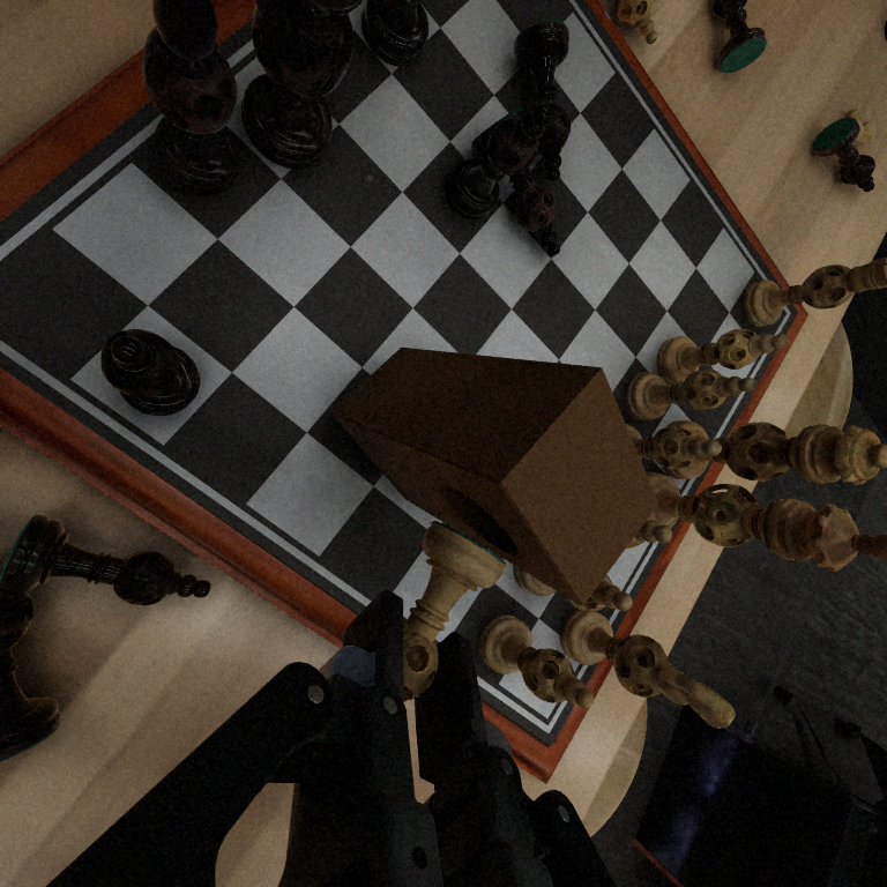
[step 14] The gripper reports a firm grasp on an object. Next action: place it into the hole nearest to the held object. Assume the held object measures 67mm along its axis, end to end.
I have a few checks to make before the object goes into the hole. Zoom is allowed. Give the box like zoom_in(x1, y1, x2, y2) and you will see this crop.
zoom_in(310, 420, 560, 670)
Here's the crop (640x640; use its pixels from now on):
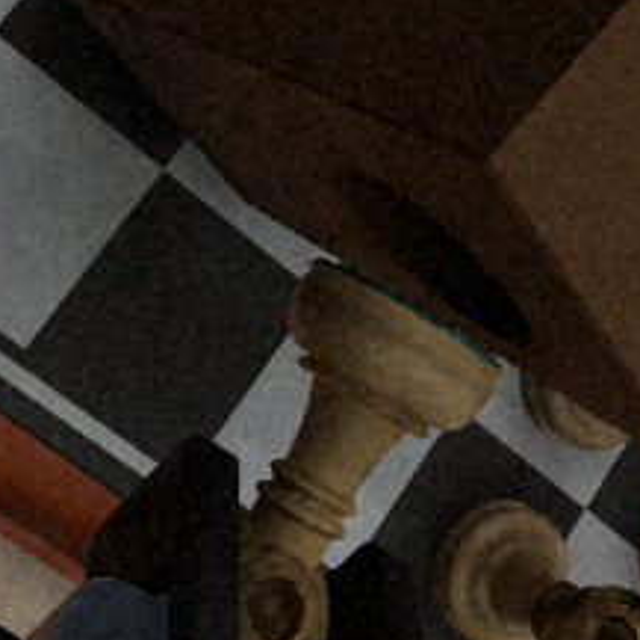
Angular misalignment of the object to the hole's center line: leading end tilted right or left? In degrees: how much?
Left, 12°
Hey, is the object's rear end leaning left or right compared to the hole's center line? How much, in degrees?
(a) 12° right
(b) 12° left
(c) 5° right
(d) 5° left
a
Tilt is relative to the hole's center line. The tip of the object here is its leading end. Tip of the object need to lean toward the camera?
No
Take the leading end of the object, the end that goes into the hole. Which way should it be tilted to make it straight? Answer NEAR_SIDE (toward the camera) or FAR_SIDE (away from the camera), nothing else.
FAR_SIDE
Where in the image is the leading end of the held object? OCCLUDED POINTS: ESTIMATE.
(407, 311)
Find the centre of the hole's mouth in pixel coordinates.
(430, 257)
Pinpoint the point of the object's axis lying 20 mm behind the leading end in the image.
(330, 451)
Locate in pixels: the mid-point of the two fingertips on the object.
(251, 546)
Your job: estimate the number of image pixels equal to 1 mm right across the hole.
7.8
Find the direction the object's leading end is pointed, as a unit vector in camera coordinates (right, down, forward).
[0.50, -0.83, 0.25]
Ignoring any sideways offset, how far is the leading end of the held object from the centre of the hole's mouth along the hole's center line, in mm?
6.6 mm
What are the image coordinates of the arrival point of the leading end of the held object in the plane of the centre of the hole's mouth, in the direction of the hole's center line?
(440, 273)
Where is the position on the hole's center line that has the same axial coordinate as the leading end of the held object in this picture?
(397, 295)
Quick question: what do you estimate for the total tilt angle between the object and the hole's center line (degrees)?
12°
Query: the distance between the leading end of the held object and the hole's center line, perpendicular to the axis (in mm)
4.2 mm
